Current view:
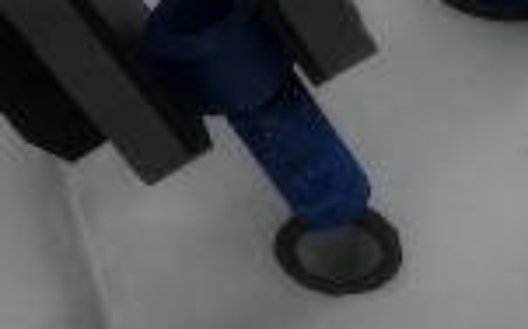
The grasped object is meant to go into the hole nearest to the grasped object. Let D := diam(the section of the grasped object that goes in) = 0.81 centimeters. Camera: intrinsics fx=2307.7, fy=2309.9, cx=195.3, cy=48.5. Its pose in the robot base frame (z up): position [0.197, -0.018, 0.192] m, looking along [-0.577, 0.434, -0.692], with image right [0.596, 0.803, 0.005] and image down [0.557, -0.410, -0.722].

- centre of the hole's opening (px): (338, 247)
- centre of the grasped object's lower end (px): (336, 202)
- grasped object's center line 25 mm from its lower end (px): (216, 36)
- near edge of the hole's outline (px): (336, 281)
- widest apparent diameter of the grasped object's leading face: 81 px
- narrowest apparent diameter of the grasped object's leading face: 53 px
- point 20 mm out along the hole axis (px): (349, 109)
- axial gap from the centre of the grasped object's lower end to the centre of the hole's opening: 0.64 cm
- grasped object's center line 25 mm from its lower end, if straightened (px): (349, 19)
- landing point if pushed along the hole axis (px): (333, 245)
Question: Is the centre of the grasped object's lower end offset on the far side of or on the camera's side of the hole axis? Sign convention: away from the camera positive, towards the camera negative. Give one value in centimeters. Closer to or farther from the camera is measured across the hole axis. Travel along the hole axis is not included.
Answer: +0.03
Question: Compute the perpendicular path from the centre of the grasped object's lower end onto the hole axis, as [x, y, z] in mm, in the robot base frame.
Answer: [0.6, 0.2, 0.0]
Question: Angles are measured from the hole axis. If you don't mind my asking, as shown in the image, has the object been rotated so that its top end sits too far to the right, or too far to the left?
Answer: Its top end sits 29° too far to the left.
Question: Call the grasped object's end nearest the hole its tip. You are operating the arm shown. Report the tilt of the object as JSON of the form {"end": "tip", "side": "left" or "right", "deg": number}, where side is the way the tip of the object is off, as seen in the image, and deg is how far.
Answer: {"end": "tip", "side": "right", "deg": 29}
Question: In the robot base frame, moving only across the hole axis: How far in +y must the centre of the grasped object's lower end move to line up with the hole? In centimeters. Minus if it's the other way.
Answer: +0.02
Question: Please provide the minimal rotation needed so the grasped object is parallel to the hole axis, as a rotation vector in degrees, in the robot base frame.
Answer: [-22, 19, 0]
